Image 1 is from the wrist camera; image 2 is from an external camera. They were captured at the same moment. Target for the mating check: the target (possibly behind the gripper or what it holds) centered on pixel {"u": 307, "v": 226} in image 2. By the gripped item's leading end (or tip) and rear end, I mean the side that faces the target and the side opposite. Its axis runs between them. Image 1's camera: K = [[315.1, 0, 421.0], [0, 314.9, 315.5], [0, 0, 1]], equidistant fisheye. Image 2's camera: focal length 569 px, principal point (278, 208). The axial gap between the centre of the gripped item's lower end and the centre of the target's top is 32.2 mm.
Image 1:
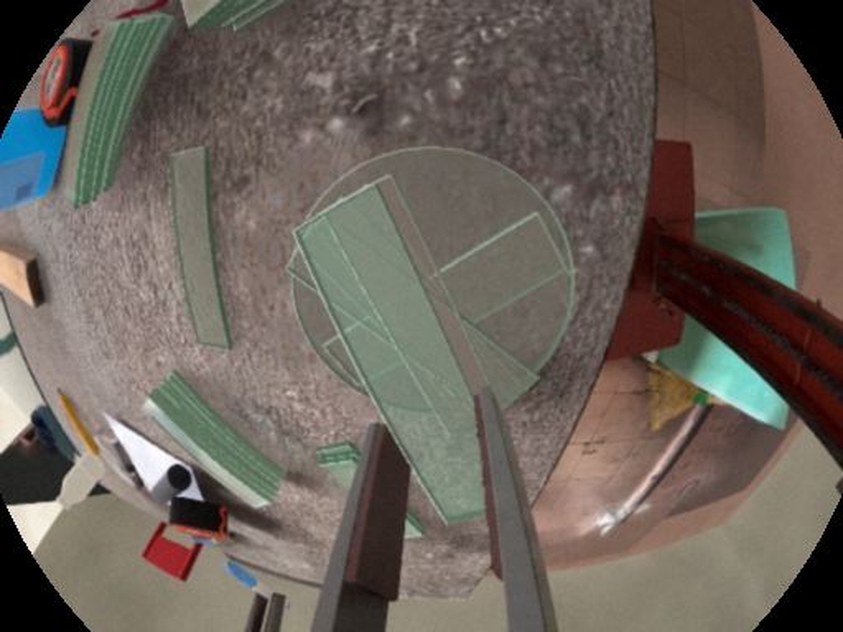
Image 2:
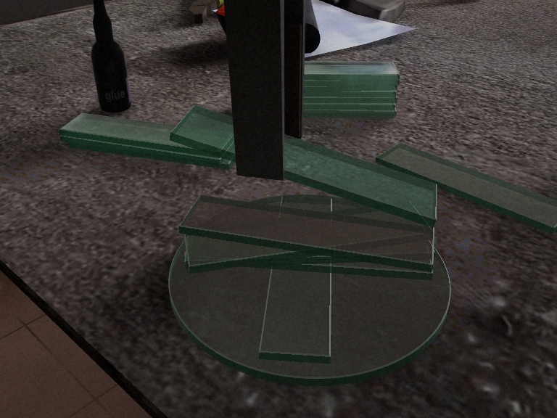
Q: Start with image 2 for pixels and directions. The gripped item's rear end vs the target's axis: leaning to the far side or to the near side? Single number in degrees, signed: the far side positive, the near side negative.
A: -3
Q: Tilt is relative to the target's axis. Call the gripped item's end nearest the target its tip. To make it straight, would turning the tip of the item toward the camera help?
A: Yes
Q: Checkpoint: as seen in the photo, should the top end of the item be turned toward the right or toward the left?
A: left
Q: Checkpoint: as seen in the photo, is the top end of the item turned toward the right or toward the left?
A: right
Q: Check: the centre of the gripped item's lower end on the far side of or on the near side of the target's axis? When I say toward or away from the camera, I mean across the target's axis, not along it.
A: Far side
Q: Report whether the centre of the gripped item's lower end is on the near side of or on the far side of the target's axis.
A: Far side
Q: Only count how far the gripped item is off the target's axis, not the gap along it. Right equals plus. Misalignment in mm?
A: -2 mm
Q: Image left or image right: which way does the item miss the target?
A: Image left
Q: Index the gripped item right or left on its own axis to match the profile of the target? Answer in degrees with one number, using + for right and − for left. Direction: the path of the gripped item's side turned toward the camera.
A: 0
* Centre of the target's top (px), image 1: (425, 330)
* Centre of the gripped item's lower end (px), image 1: (418, 384)
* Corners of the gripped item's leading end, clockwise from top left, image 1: (299, 231), (378, 185), (517, 499), (447, 516)
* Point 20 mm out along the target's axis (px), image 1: (421, 357)
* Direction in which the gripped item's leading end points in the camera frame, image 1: [0.15, -0.22, 0.96]
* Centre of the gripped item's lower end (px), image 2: (305, 166)
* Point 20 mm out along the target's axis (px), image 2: (308, 191)
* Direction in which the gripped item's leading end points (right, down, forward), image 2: [-0.22, 0.77, 0.60]
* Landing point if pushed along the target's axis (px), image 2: (303, 224)
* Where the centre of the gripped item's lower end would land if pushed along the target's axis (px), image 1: (424, 335)
